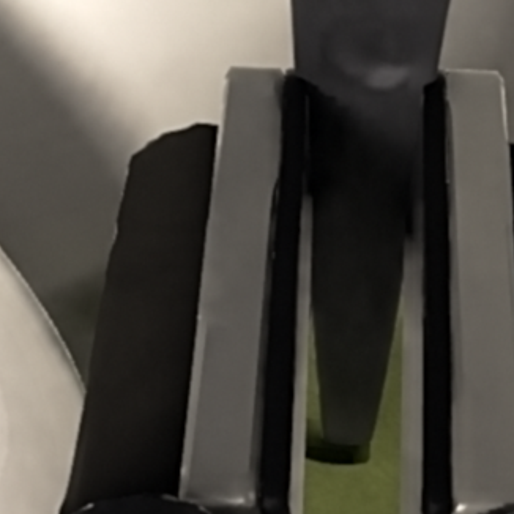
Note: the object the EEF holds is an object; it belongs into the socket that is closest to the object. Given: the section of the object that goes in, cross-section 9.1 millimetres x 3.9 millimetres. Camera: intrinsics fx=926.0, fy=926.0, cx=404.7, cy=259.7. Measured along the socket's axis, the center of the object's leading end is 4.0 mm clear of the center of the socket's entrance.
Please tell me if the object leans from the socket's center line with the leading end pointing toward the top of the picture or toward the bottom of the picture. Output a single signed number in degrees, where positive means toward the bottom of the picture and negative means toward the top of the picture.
-6

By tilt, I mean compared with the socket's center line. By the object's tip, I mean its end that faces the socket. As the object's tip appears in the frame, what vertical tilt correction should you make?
Tip tilted down

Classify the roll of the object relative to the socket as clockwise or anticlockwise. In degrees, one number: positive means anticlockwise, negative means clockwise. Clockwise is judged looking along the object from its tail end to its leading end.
0

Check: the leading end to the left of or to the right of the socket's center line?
Right

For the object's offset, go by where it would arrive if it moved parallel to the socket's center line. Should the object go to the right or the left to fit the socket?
It should go to the left.

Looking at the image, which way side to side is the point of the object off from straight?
Right

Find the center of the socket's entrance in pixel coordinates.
[333, 442]

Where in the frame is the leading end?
[347, 435]

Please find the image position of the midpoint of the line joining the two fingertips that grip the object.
[363, 142]

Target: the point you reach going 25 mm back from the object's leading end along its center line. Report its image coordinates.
[351, 384]

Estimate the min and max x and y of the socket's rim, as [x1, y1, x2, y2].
[295, 418, 370, 465]

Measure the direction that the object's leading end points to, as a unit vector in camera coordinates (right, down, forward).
[-0.08, 0.47, 0.88]

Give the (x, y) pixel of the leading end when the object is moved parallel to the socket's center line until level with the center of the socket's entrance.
[342, 444]

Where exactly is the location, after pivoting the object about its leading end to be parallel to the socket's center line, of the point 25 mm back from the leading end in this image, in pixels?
[388, 372]

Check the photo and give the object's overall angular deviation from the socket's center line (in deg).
14

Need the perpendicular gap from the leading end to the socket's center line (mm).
1.5
